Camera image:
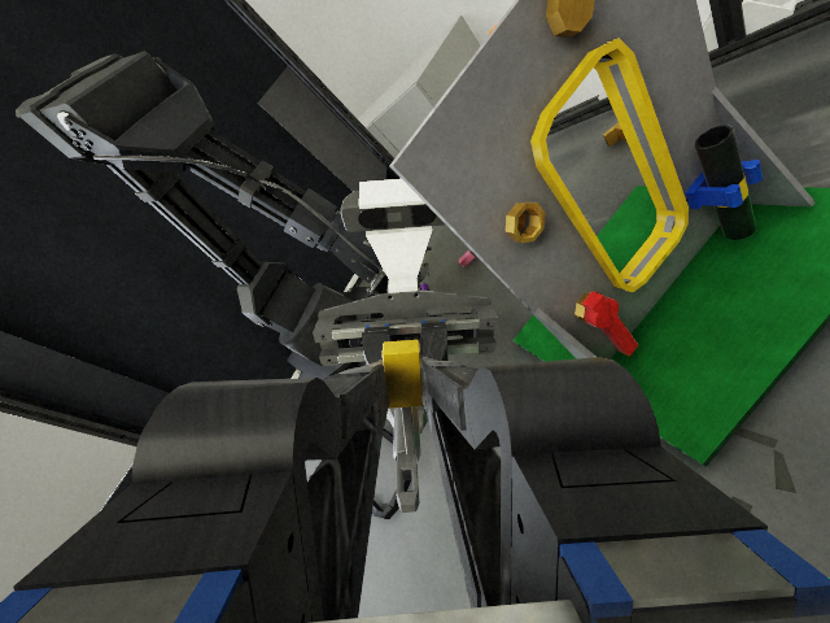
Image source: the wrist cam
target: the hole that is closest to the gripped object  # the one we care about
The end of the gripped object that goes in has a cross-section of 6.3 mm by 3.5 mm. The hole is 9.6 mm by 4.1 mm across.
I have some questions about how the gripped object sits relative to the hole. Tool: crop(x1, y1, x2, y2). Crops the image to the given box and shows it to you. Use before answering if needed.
crop(340, 380, 490, 530)
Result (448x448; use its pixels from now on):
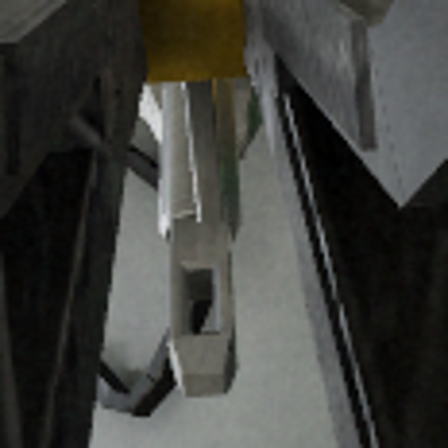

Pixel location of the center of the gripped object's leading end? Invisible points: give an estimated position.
(212, 213)

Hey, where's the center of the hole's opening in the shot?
(200, 296)

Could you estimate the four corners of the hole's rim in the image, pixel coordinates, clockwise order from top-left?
(184, 265), (215, 262), (217, 329), (184, 332)

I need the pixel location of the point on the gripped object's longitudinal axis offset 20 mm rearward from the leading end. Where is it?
(201, 96)

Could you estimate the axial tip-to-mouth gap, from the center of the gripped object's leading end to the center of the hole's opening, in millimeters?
19.4

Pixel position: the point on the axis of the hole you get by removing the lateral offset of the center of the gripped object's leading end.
(188, 203)

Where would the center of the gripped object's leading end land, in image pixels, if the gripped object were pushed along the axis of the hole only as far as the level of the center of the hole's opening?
(222, 306)

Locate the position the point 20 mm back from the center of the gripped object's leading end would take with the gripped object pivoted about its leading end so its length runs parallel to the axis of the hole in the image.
(199, 102)

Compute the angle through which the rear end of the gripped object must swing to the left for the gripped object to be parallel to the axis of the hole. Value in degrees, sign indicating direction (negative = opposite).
0.7

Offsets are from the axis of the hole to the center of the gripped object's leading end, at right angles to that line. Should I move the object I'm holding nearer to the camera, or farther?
I should move it farther.

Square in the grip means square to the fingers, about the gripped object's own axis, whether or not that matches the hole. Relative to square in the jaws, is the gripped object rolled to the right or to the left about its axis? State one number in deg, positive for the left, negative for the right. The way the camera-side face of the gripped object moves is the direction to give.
0.6

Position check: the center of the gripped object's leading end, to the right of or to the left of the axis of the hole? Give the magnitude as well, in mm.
2.9 mm right
